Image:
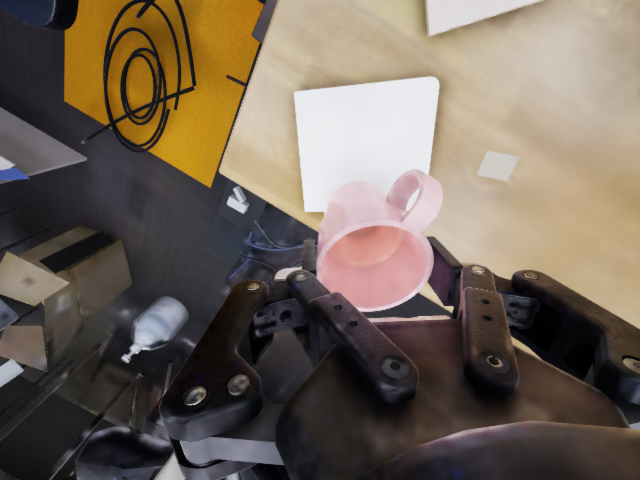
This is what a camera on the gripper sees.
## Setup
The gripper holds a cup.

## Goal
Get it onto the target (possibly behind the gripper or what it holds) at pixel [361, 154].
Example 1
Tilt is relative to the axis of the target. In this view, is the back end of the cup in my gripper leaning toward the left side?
No
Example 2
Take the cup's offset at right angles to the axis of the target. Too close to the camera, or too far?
Too far.
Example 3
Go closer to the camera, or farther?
Closer.
